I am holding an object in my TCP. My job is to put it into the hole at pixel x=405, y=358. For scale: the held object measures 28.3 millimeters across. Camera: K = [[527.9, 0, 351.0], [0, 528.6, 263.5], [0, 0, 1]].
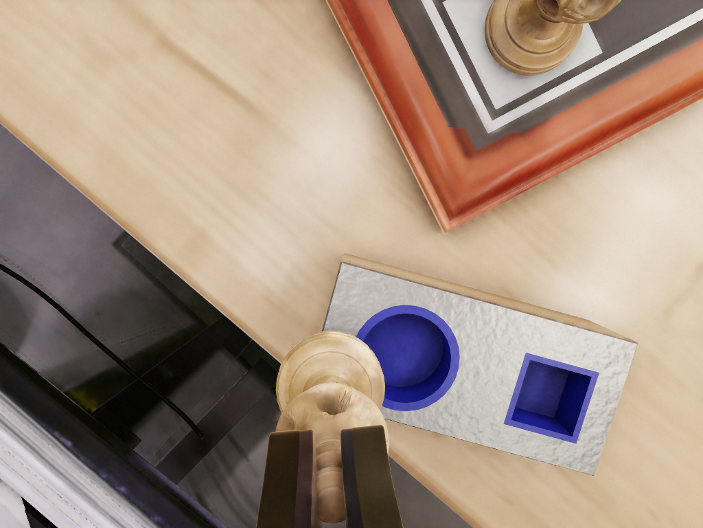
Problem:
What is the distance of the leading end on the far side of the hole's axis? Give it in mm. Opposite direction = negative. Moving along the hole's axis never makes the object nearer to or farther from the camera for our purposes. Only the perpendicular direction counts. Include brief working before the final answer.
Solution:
Leading end at (330, 382), hole at (405, 358)
Gap along the axis ≈ 27.1 mm
Pushed straight in, it lands at (335, 355)
Its miss has a component of 7.7 px nearer to the camera
Scale that way ≈ 3.05 px/mm
Offset = 7.7 / 3.05 = 2.5 mm
Answer: -2.5
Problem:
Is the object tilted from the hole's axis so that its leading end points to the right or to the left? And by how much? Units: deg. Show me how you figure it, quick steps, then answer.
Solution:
Leading end at (330, 382)
50 mm back along its center line: (329, 454)
If it were straight, that would be at (314, 470)
The difference has a component of 16.0 px to the right
At about 5.66 px/mm, that's 16.0 / 5.66 = 2.8 mm
Its back end leans asin(2.8 / 50) = 3° that way, so its leading end points to the left
Answer: Left, 3 degrees
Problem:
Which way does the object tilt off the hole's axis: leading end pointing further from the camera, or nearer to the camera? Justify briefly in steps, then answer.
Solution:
If it were straight, the object would be seen about 18° from end-on
It's seen about 14° from end-on
Its back end leans 18 - 14 = 4° nearer to the camera, so its leading end points further from the camera
Answer: Further
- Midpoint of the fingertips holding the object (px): (333, 481)
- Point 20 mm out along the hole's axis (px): (411, 377)
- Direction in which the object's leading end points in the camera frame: [-0.04, -0.03, 1.00]
